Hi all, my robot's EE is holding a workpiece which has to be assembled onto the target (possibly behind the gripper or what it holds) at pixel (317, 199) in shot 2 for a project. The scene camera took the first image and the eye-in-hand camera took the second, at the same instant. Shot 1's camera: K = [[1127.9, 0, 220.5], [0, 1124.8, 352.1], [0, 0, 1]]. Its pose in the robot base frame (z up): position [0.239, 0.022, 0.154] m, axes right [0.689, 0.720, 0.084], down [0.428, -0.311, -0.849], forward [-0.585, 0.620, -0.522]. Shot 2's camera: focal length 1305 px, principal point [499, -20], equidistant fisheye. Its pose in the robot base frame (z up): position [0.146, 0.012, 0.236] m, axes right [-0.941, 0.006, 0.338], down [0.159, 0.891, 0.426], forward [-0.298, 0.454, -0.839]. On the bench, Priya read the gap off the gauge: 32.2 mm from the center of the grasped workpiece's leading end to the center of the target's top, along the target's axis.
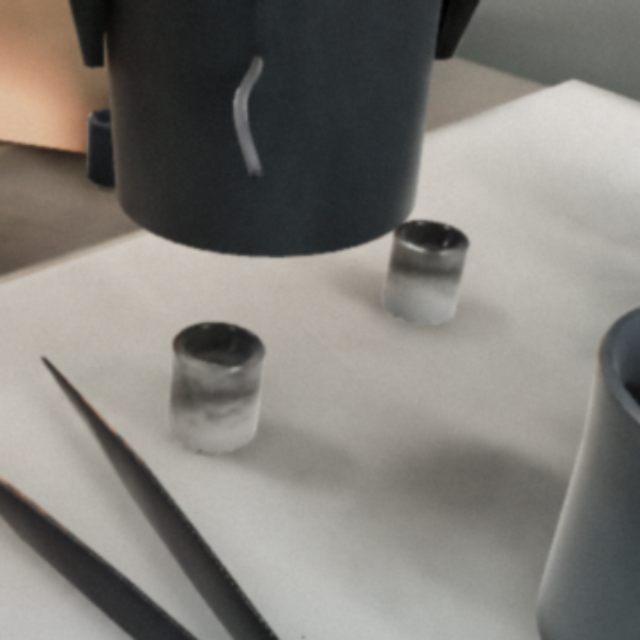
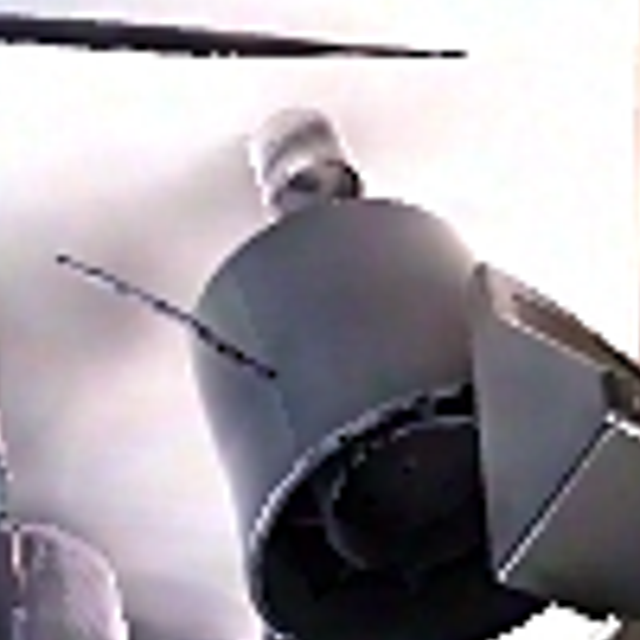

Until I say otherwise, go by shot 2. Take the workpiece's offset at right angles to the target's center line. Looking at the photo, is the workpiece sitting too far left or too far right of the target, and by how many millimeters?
Too far left, 5 mm

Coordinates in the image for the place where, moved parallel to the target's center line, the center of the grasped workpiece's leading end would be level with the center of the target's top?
[298, 220]

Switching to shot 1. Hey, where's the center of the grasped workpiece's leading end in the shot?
[265, 190]

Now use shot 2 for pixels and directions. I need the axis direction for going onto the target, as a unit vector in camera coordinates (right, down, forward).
[-0.34, -0.43, 0.84]

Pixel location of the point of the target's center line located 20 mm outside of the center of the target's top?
[343, 264]

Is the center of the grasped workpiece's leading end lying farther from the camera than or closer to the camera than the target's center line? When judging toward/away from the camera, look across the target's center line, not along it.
farther

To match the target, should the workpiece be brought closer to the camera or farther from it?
Closer

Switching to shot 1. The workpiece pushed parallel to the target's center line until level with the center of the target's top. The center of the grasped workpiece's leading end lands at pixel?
[248, 346]

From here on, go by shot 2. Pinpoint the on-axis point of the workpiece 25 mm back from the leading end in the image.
[389, 425]

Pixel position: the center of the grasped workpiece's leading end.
[341, 331]

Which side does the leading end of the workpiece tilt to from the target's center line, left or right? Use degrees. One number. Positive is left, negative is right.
4

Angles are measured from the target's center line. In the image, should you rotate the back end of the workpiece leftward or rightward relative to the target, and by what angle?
Leftward, 4°

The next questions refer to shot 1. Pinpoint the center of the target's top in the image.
[219, 344]

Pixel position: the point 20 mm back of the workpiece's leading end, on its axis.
[268, 78]

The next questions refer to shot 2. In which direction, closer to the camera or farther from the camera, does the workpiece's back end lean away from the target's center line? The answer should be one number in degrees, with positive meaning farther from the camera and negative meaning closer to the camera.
-3

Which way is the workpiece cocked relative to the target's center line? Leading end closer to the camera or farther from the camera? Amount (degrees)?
3° farther

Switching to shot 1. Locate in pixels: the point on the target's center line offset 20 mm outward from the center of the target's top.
[228, 250]
